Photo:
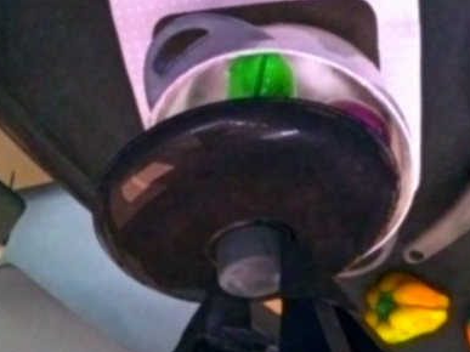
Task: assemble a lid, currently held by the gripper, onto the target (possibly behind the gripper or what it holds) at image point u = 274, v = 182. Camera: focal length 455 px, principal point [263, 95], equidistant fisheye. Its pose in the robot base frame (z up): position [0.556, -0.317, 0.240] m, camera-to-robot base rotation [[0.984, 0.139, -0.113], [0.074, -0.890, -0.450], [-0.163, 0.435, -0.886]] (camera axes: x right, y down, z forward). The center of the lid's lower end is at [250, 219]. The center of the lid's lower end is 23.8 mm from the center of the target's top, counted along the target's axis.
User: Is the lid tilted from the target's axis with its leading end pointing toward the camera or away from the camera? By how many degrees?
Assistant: Toward, 7°

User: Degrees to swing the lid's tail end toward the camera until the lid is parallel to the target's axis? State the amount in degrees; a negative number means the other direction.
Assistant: 7

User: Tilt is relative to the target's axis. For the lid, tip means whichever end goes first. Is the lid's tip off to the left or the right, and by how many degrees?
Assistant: The left, 20°

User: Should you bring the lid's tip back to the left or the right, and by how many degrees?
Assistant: The right, 20°

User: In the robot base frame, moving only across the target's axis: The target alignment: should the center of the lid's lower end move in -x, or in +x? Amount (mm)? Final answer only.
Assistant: +x, 5.7 mm

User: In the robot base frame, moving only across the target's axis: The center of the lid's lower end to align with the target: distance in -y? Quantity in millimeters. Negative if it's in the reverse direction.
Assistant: -1.0

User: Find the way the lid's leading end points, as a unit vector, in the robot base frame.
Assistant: [-0.32, 0.15, -0.94]

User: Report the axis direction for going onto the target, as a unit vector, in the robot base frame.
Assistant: [0.00, 0.00, -1.00]

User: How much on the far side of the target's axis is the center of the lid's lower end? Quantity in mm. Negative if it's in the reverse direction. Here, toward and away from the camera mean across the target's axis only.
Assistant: 1.7
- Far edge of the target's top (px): [249, 271]
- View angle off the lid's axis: 52°
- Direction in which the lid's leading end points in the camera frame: [-0.15, -0.58, 0.80]
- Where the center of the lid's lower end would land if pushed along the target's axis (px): [260, 181]
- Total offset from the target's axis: 5.8 mm
